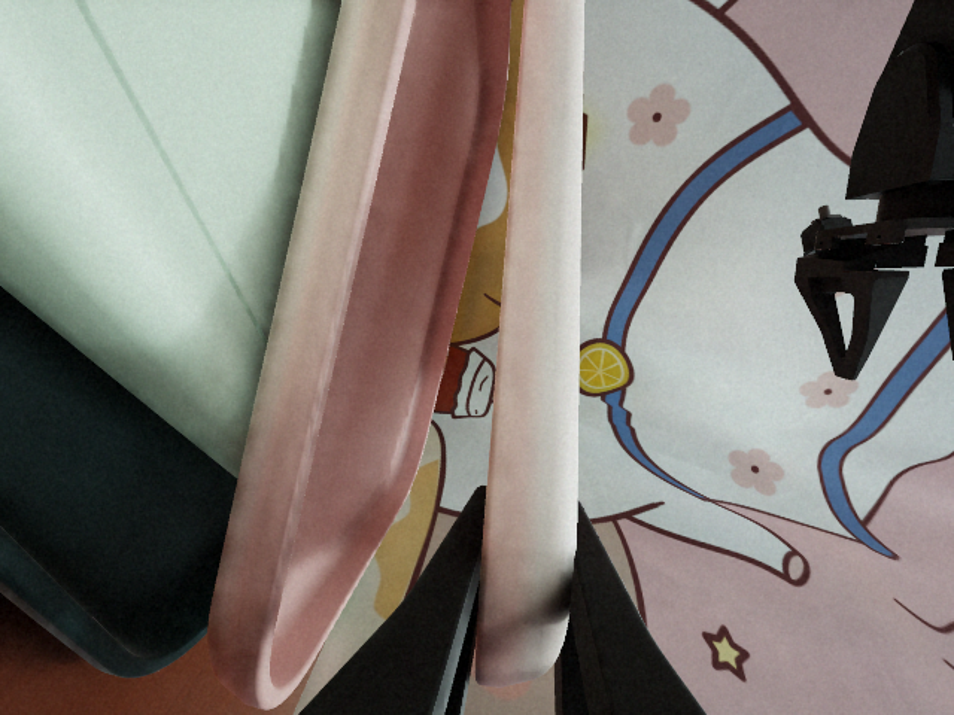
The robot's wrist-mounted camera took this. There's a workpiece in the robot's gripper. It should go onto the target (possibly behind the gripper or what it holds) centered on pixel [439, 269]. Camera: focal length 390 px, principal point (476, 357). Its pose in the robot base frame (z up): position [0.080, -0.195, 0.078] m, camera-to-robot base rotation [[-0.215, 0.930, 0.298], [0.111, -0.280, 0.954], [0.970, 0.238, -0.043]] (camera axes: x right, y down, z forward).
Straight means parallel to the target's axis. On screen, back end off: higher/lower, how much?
Higher, 10°

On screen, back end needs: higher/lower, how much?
Lower, 10°

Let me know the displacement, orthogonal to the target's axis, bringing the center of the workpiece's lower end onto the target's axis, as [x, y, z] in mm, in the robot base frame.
[0.4, -14.4, 0.0]

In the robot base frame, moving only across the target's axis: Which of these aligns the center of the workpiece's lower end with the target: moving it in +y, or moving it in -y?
-y

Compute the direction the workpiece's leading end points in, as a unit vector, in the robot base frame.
[0.17, -0.02, -0.98]

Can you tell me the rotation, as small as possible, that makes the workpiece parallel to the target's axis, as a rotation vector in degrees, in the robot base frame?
[1, 10, 0]

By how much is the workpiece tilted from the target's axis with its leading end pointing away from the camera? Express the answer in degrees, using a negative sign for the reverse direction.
0

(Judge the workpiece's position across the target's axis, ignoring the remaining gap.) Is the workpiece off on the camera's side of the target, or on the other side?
the other side

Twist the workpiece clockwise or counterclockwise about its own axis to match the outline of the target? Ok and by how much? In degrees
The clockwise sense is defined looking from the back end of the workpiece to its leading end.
Counterclockwise, 20°

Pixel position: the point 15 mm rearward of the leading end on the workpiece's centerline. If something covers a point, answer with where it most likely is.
(544, 282)

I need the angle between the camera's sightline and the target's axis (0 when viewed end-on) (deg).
79°

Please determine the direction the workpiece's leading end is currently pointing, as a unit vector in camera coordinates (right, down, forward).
[-0.99, -0.07, 0.08]

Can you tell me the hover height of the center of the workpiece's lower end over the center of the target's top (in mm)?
27 mm

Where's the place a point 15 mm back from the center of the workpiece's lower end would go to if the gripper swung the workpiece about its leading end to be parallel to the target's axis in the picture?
(543, 288)

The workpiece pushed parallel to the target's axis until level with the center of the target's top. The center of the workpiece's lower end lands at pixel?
(446, 266)

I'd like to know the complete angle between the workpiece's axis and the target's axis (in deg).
10°
